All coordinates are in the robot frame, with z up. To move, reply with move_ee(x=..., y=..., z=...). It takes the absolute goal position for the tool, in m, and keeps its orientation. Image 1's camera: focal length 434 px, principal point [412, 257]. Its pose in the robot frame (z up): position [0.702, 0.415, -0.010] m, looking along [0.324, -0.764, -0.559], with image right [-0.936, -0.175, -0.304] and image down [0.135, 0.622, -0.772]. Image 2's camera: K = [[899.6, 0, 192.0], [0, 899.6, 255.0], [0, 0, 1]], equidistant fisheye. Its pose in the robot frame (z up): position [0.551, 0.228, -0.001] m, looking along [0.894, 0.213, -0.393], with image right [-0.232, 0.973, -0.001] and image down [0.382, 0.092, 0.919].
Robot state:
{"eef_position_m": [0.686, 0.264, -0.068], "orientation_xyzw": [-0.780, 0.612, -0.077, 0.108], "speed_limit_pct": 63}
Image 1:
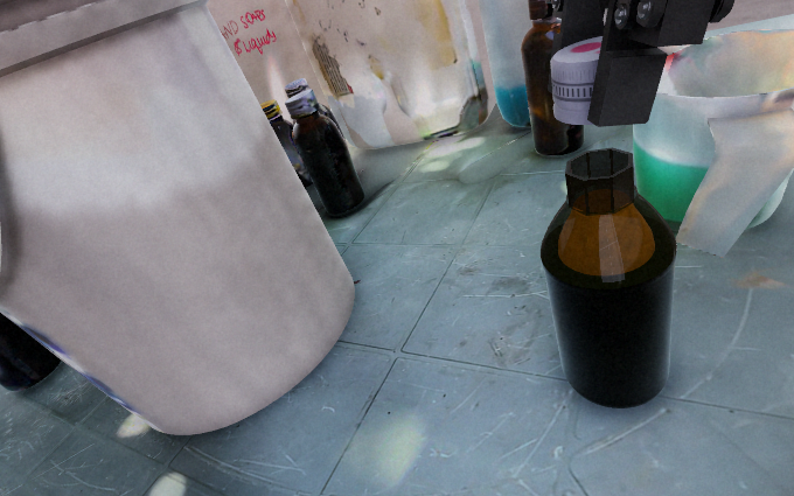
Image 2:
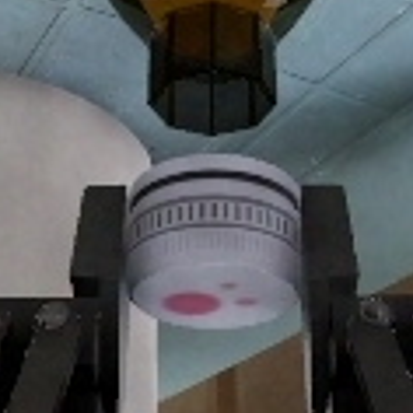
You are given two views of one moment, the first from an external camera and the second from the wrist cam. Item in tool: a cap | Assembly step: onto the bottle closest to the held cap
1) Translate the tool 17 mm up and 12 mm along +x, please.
move_ee(x=0.698, y=0.264, z=-0.051)
